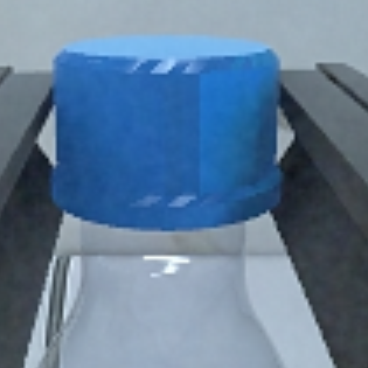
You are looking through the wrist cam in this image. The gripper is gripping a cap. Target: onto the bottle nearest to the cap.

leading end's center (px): [166, 191]
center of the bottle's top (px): [162, 226]
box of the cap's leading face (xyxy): [51, 160, 281, 231]
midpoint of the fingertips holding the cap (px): [165, 138]
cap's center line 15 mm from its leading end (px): [166, 87]
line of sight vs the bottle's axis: 61 degrees
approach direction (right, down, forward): [0.00, 0.90, 0.44]
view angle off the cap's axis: 72 degrees
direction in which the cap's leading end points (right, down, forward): [0.00, 0.95, 0.30]
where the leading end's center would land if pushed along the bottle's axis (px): [166, 243]
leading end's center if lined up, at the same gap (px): [162, 176]

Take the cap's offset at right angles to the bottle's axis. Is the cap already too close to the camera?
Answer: Yes

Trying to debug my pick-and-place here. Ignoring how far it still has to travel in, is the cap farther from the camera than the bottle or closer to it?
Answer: Closer

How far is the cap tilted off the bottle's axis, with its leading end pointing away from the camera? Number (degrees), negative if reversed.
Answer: -9

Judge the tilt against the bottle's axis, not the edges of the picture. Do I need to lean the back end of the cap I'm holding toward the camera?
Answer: Yes.
